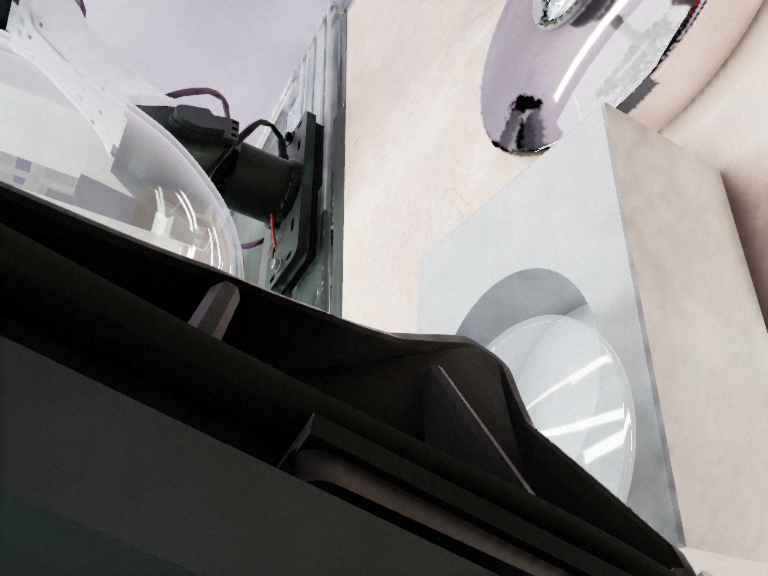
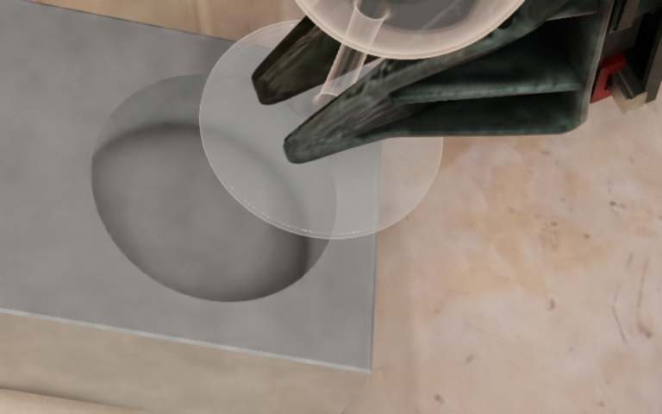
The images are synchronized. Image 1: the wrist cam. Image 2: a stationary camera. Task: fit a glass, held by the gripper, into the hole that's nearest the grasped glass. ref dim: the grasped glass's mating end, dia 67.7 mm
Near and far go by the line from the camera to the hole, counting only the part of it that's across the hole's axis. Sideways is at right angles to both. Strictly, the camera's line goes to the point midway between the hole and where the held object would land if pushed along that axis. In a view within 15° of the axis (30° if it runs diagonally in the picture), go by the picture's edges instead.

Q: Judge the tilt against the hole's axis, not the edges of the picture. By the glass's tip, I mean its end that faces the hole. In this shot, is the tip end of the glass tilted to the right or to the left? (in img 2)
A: It's tilted to the right.

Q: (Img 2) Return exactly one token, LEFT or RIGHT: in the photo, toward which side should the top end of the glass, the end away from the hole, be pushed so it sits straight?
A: RIGHT

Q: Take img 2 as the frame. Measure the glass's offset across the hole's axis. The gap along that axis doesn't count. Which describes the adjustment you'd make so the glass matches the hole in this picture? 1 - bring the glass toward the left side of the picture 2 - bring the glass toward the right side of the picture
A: 1

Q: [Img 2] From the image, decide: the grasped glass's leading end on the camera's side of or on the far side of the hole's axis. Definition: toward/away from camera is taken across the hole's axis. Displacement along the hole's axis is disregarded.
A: Far side

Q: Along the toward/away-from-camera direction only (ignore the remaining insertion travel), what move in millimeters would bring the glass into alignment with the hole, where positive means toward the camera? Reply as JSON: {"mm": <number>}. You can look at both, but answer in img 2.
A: {"mm": 26}
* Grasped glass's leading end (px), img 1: [517, 456]
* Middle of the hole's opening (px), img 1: [504, 386]
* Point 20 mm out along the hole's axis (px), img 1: [444, 368]
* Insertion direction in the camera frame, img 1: [0.86, 0.30, 0.40]
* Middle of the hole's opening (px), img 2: [215, 185]
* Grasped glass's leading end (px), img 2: [320, 129]
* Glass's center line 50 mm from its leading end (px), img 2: [360, 36]
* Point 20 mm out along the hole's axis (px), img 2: [234, 152]
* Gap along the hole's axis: 12 mm
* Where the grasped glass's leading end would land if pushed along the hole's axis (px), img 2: [309, 148]
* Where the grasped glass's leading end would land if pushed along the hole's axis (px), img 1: [555, 466]

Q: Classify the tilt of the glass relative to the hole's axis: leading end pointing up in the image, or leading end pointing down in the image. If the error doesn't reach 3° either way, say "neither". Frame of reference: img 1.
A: Down

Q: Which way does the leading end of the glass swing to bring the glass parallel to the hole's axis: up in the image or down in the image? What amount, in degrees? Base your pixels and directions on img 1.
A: Up, 4°
